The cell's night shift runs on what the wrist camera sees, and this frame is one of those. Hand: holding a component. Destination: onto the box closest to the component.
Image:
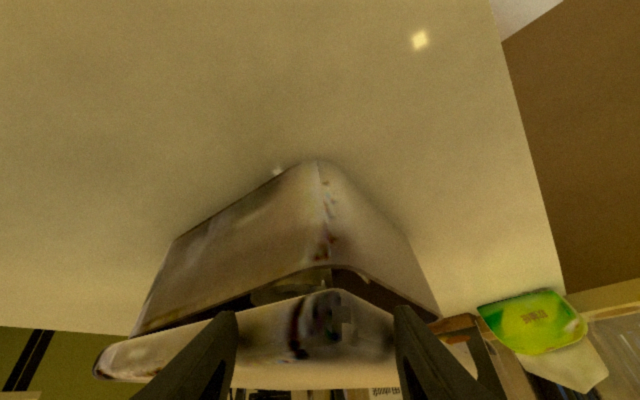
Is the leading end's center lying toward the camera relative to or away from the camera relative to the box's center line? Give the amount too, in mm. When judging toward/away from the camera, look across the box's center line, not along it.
Unclear from this view: probably between 15 mm toward and 0 mm. I'd look again from closer, or from another side.
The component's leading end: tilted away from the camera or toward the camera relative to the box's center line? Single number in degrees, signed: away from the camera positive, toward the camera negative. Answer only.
0
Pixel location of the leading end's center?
(298, 347)
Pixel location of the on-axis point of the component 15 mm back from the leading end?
(297, 372)
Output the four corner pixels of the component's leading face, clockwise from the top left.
(107, 343), (338, 282), (468, 351), (286, 367)
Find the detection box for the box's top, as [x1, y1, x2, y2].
[116, 255, 450, 356]
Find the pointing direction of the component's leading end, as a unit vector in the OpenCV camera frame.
[0.00, -0.79, 0.62]
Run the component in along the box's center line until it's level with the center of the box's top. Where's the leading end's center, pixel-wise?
(298, 329)
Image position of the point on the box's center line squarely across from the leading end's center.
(298, 348)
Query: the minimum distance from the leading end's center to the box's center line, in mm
4
